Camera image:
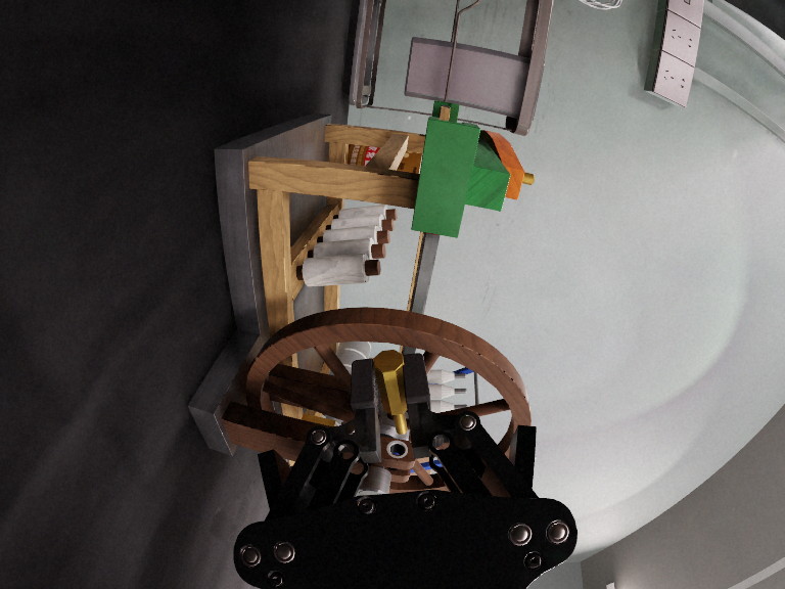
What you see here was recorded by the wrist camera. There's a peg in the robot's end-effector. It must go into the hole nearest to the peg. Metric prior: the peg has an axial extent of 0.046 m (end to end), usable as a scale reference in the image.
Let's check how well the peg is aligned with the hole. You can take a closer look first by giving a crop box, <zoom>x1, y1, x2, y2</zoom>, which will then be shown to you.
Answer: <zoom>350, 380, 460, 490</zoom>
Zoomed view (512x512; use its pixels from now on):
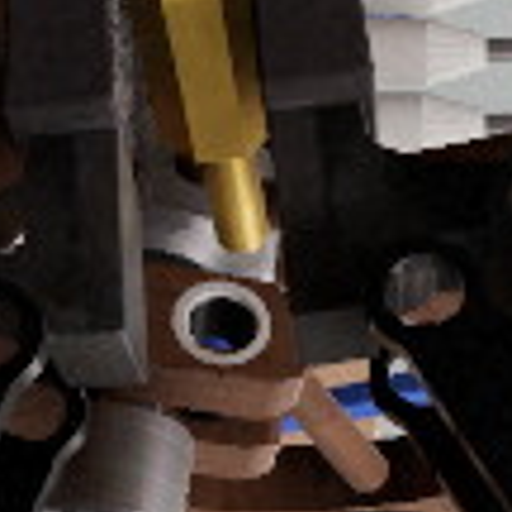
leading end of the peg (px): (242, 234)
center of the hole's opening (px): (221, 323)
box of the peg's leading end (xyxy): [215, 212, 269, 257]
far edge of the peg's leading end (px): (246, 212)
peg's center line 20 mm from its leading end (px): (219, 113)
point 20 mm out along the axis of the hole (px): (245, 202)
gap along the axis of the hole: 3.8 mm
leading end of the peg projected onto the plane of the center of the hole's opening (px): (237, 256)
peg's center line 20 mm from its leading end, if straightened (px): (268, 104)

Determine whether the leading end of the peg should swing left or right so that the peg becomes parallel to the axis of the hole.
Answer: left

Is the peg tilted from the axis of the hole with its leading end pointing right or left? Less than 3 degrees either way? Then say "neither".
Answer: right

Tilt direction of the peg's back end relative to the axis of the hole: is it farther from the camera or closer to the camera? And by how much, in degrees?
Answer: 5 degrees closer

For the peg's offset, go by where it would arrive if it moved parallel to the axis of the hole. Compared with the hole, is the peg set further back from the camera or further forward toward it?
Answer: Further back

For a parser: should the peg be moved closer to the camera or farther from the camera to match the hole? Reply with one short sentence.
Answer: It should be moved closer to the camera.
